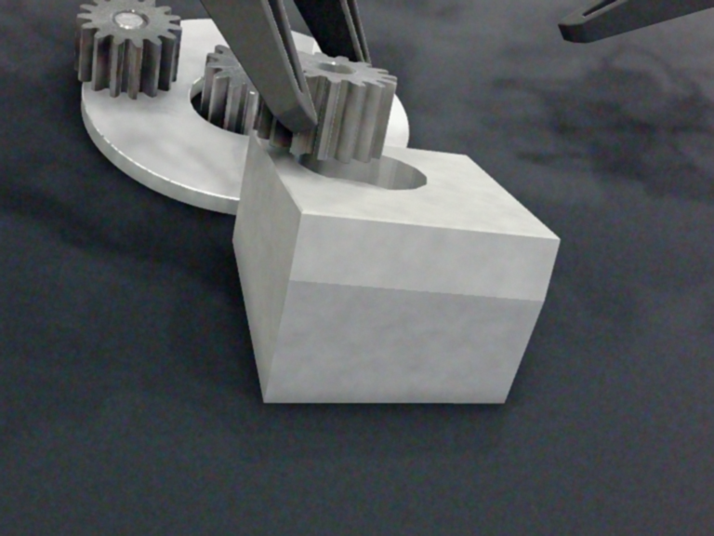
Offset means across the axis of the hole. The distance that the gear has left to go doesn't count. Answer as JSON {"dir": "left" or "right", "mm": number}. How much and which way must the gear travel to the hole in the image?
{"dir": "right", "mm": 15.1}
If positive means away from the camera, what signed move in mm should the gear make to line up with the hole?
+8.0 mm
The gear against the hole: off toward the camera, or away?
toward the camera
